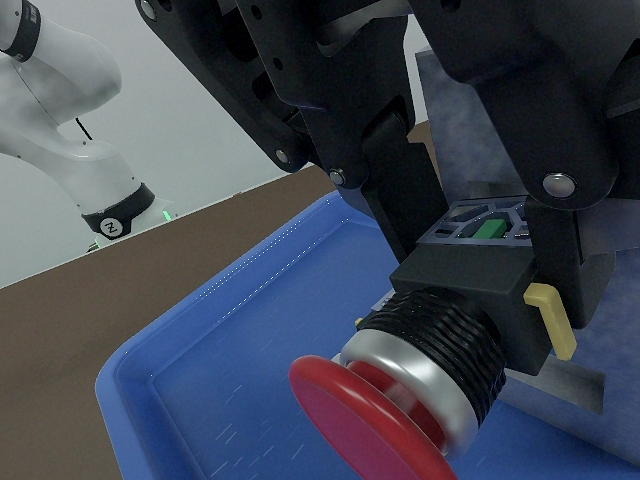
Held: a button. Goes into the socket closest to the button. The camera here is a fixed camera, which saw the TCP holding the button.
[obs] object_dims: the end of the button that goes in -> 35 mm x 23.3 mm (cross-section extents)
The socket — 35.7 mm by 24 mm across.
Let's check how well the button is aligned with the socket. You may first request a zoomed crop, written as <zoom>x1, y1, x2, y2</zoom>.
<zoom>260, 60, 640, 440</zoom>
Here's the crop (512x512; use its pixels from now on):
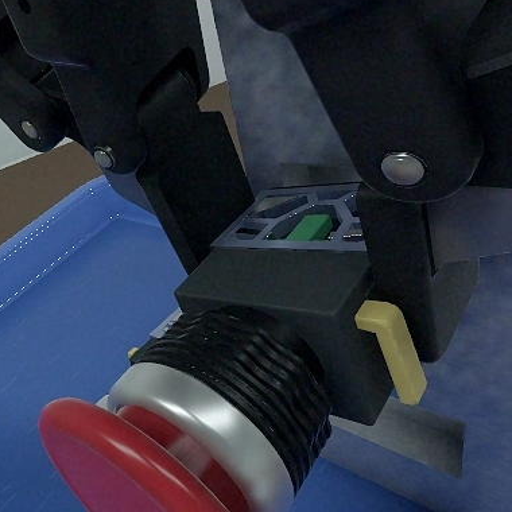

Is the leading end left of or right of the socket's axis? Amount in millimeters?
left, 0.6 mm

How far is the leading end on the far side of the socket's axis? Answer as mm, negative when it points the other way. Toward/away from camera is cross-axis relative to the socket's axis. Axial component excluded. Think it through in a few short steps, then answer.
Leading end at x=359, y=225, socket at x=369, y=217
Gap along the axis ≈ 0.5 mm
Pushed straight in, it lands at x=360, y=224
Its miss has a component of 10.0 px farther from the camera
Scale that way ≈ 3.82 px/mm
Offset = 10.0 / 3.82 = 2.6 mm
=> 2.6

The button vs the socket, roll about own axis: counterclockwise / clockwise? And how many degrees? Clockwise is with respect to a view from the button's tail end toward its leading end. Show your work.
Across its leading end, its midline runs from x=283, y=225 to x=458, y=224
Matched to the socket, that would run from x=280, y=214 to x=460, y=238
So it's rolled about 10° counterclockwise
=> counterclockwise, 10°

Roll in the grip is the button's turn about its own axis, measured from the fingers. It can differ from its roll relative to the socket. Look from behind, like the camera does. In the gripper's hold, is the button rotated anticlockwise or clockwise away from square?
It's rotated anticlockwise by 8 degrees.

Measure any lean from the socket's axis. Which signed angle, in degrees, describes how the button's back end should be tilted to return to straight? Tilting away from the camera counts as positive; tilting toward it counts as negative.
+2°

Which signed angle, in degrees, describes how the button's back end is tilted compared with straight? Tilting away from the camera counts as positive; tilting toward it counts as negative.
-2°

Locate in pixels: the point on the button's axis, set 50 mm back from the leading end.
x=235, y=390

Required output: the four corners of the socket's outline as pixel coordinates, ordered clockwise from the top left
x=279, y=161, x=478, y=173, x=472, y=281, x=293, y=247

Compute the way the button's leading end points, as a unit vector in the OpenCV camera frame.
[0.67, -0.56, 0.49]

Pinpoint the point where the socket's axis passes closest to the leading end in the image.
x=368, y=218

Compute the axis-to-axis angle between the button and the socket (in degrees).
2°
